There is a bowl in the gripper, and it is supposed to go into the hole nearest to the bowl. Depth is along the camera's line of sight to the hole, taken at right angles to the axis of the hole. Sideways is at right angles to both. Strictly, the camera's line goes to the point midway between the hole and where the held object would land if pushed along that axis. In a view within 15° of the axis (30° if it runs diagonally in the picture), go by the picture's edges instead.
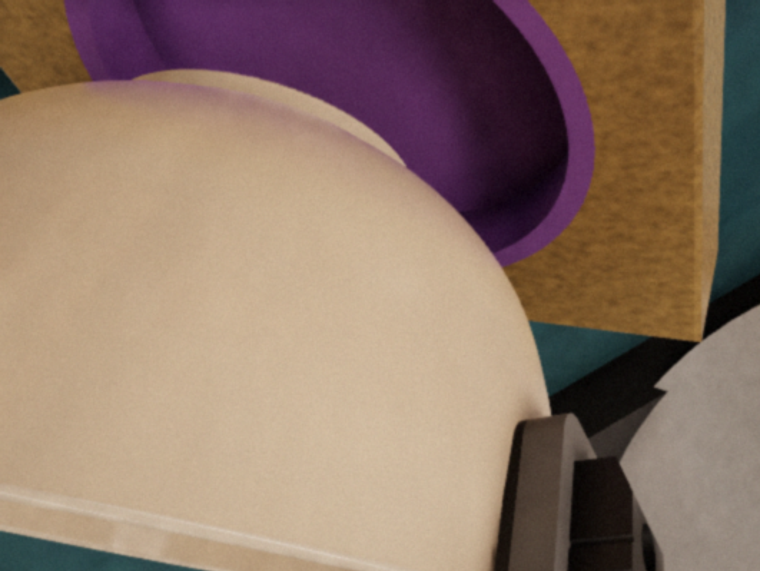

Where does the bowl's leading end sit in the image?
(264, 159)

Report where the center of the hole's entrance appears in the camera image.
(327, 116)

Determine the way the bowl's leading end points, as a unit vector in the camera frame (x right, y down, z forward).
[0.17, -0.94, 0.30]

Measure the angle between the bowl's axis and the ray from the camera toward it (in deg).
64°

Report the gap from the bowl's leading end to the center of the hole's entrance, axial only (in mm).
9 mm

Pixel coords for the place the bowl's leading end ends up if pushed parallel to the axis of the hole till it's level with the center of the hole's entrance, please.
(283, 121)

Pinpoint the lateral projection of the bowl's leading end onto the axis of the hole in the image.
(309, 155)

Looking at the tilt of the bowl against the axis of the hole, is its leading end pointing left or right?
Left

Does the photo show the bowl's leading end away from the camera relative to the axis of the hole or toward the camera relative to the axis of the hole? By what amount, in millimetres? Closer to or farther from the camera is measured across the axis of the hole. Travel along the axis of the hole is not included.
Away, 7 mm

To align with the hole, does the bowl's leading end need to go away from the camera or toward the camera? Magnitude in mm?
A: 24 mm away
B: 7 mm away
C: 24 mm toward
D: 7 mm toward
D

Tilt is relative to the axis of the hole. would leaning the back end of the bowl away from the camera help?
no

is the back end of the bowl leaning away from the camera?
yes

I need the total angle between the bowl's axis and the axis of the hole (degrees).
12°
